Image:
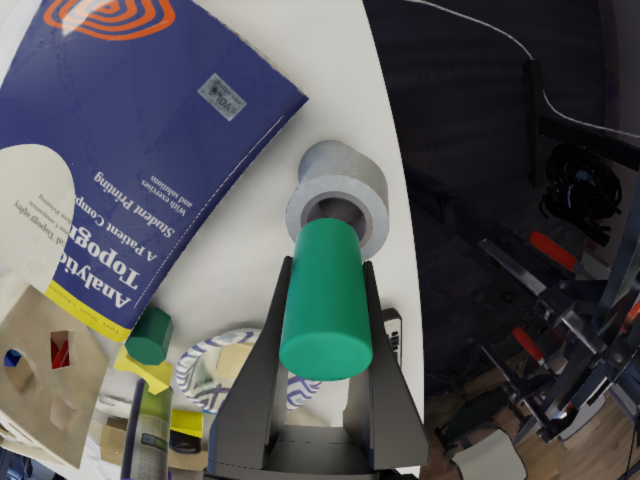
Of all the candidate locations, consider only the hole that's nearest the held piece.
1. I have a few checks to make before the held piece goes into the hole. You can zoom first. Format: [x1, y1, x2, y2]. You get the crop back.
[210, 140, 460, 390]
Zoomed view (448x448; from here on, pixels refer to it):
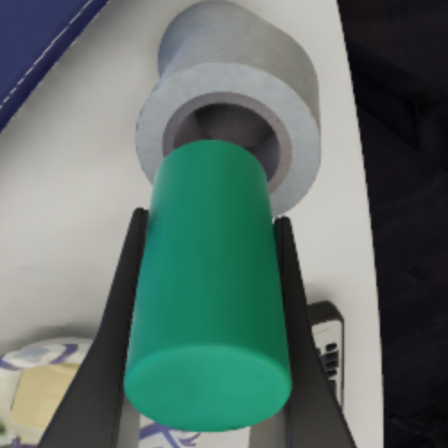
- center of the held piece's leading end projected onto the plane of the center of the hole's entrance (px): (220, 151)
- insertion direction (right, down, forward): [0.18, -0.54, 0.82]
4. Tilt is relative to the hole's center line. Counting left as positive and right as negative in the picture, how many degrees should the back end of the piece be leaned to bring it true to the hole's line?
9°
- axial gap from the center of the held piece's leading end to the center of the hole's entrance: 18.0 mm
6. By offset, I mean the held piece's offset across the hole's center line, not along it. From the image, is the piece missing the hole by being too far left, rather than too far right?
Yes
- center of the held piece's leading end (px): (210, 186)
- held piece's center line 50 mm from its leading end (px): (209, 345)
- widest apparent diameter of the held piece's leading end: 113 px
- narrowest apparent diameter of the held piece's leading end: 92 px
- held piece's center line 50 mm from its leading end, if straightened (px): (165, 337)
